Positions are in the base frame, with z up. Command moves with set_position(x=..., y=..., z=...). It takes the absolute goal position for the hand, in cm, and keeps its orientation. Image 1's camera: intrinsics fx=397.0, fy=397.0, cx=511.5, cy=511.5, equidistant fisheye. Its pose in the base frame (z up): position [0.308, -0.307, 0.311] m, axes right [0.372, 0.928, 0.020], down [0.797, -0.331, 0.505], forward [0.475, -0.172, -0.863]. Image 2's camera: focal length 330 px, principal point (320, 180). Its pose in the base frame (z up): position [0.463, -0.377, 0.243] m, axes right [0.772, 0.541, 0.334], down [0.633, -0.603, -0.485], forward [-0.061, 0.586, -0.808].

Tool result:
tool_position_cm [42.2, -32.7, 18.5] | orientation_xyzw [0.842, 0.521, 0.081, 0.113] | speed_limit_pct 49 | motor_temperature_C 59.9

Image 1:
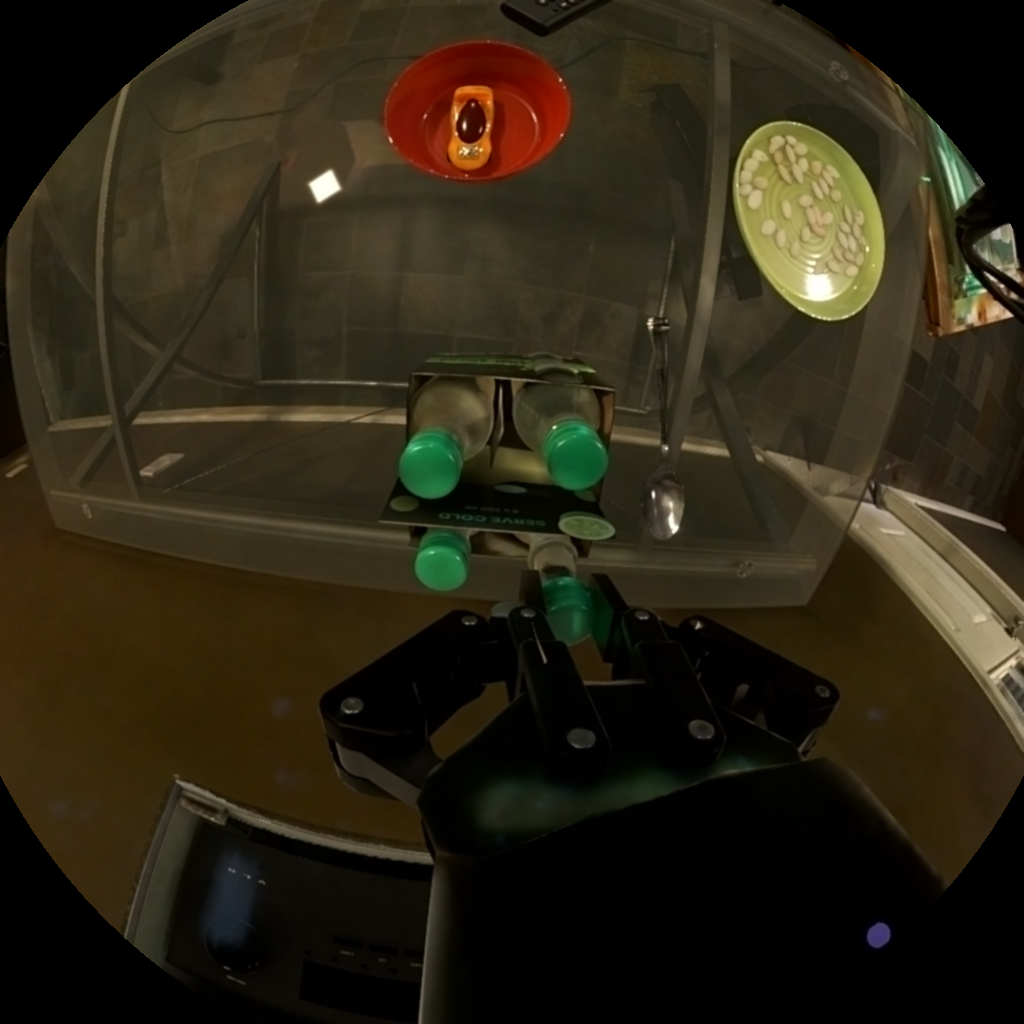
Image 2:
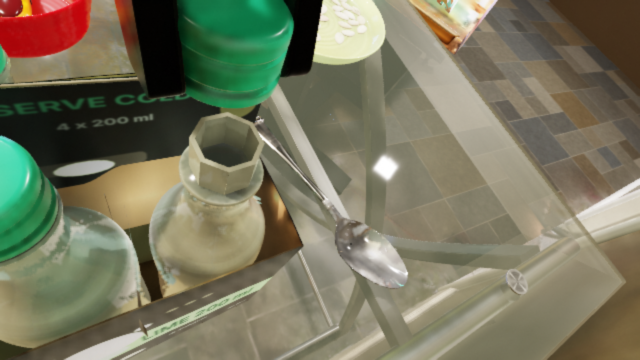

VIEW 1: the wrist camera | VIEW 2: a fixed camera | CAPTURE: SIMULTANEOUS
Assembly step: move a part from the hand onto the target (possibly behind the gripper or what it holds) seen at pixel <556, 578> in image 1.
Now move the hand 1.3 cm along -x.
set_position(x=40.9, y=-32.7, z=18.5)

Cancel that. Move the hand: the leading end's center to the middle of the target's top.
set_position(x=42.8, y=-32.9, z=16.4)

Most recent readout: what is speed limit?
49%
